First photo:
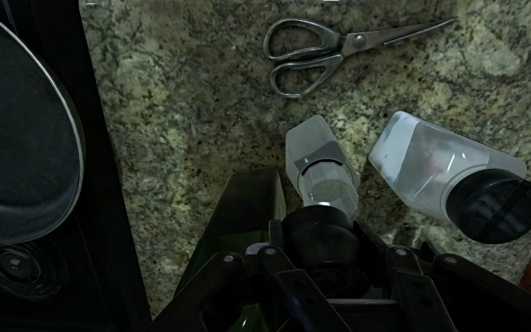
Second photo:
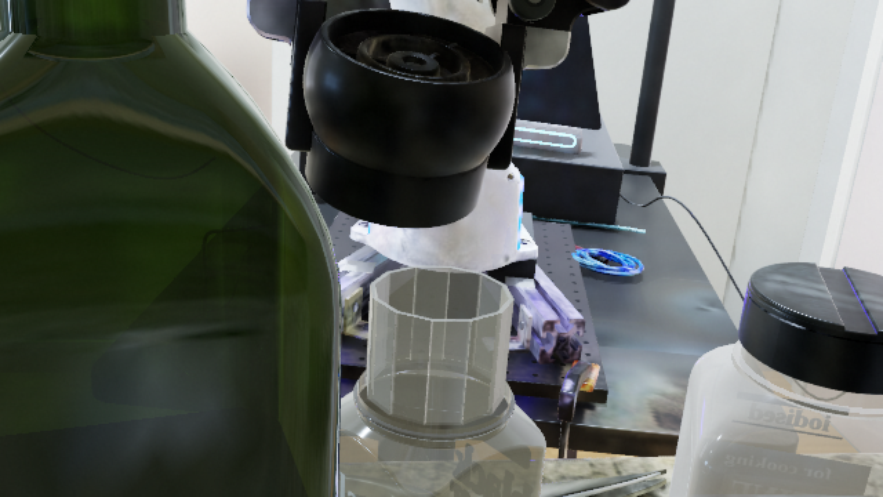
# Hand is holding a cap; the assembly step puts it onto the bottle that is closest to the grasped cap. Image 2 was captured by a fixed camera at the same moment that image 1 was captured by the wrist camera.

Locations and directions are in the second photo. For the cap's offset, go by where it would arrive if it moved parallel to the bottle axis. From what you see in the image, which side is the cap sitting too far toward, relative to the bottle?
The left
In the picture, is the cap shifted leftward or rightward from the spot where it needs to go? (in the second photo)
It's shifted leftward.
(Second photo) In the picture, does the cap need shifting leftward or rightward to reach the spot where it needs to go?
It needs shifting rightward.
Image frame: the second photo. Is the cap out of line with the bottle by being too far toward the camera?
Yes
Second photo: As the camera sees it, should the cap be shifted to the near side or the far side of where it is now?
the far side
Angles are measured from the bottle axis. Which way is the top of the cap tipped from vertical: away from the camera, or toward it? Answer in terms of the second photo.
toward
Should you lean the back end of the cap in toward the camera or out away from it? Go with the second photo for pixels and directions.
away
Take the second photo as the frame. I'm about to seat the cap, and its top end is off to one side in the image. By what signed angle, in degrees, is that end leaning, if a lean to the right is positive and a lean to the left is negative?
6°
